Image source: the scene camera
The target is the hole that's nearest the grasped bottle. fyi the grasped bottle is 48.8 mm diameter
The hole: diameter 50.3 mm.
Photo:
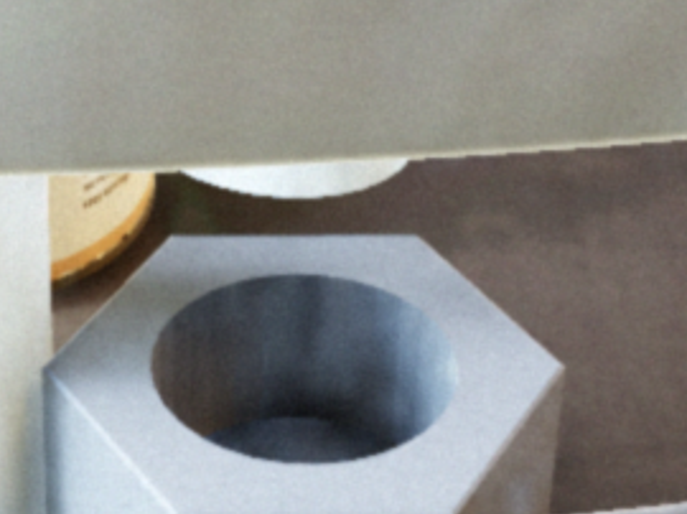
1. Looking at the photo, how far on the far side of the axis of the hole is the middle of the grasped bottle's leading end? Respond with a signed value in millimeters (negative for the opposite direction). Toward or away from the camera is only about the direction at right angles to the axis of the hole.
25.4

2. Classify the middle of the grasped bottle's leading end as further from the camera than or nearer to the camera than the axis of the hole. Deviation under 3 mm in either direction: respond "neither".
further

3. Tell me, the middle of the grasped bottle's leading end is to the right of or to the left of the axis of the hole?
left

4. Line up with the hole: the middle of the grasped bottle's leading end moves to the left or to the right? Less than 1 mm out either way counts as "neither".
right

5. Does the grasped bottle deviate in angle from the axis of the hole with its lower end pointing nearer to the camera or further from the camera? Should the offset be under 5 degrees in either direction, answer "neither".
neither

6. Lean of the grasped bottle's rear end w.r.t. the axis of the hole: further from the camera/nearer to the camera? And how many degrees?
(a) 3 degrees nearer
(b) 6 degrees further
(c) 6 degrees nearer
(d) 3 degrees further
d

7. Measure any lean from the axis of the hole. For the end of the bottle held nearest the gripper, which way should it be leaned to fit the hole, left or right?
left

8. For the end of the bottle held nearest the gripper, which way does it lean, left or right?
right

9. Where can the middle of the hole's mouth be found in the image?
(304, 365)

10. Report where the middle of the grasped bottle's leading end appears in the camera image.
(269, 116)

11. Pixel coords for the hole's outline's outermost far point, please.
(306, 274)

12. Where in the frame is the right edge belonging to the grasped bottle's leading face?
(417, 134)

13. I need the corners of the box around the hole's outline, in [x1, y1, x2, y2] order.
[151, 274, 457, 463]

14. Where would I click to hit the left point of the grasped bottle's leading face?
(121, 98)

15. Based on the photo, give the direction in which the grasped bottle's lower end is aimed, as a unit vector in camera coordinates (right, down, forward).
[-0.12, 0.81, 0.57]

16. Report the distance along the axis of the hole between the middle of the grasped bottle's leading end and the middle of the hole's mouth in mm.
31.7 mm

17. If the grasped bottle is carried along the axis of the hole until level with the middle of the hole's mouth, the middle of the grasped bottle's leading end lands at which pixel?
(265, 272)

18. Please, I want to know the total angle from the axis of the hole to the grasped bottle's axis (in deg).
6 degrees
